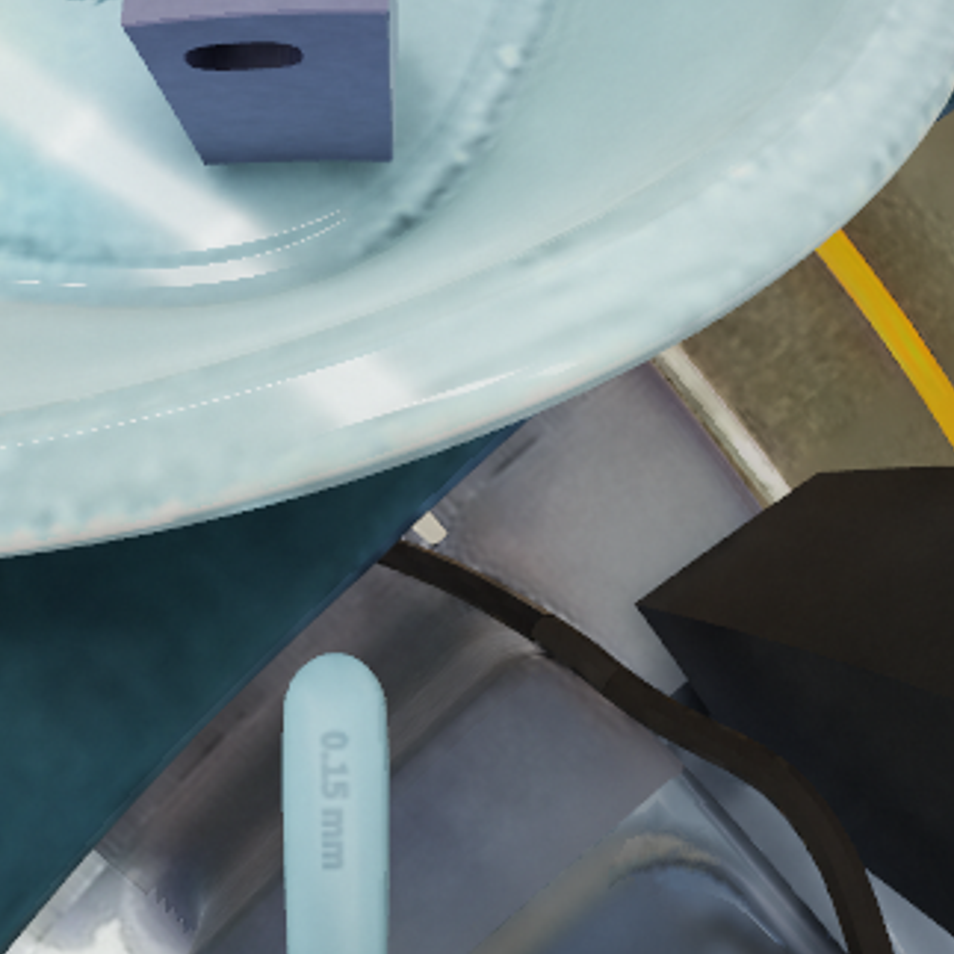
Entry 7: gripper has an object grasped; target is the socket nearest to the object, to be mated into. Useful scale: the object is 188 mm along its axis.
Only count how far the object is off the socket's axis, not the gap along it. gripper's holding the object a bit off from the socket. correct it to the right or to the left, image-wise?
to the left

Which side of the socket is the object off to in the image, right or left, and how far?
Right, 15.9 mm

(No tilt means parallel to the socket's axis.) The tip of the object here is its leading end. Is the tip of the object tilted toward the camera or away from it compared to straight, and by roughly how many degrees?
Away from the camera, 14°

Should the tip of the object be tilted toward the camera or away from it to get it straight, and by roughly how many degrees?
Toward the camera, 14°

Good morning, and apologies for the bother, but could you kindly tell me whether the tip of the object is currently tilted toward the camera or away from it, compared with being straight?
Away
